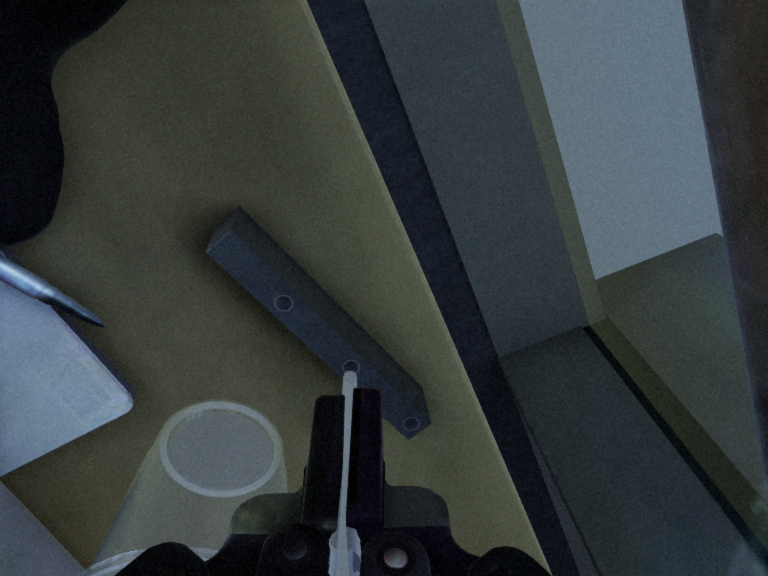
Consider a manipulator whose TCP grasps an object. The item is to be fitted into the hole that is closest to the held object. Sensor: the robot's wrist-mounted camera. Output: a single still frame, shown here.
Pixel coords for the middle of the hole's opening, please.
(351, 367)
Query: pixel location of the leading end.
(350, 377)
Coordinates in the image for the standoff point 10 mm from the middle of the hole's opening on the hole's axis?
(352, 379)
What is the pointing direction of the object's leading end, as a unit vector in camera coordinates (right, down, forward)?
[-0.05, -0.04, 1.00]
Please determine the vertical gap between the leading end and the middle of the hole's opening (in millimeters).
2.3
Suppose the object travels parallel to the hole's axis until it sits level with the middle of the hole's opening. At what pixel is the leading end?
(349, 374)
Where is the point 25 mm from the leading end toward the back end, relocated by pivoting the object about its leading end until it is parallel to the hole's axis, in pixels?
(352, 411)
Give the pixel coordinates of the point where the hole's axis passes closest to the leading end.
(351, 370)
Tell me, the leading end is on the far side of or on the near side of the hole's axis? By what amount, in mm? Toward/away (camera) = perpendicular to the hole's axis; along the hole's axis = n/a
3.7 mm to the far side
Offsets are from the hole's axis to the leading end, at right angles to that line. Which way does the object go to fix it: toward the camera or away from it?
Toward the camera, 3.7 mm.
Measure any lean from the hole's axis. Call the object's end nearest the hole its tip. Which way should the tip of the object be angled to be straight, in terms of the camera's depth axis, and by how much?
Toward the camera, 23°
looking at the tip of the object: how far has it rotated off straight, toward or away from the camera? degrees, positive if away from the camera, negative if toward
+23°
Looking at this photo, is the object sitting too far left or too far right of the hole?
It's sitting too far left.
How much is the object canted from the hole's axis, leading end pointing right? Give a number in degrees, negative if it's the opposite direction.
1
